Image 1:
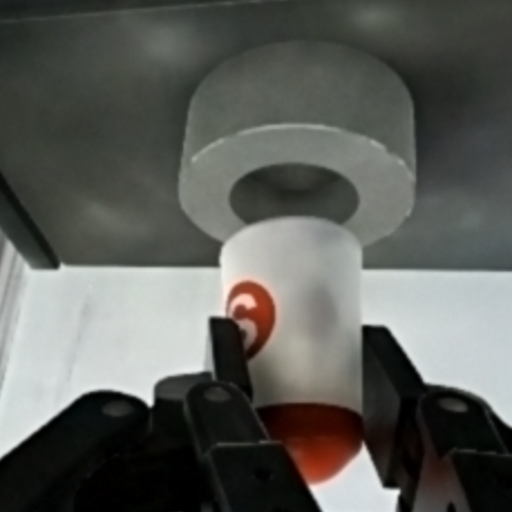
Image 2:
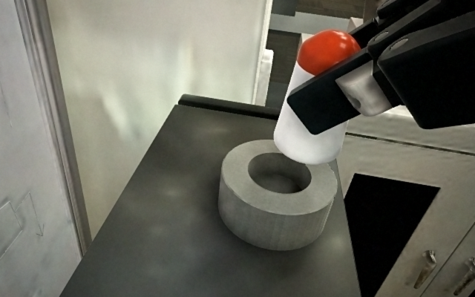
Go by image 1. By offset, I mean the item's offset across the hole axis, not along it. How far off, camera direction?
10.5 mm too close to the camera.
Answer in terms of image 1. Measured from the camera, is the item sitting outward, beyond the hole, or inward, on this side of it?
Inward
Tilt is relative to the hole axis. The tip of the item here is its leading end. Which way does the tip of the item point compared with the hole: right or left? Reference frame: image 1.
Left
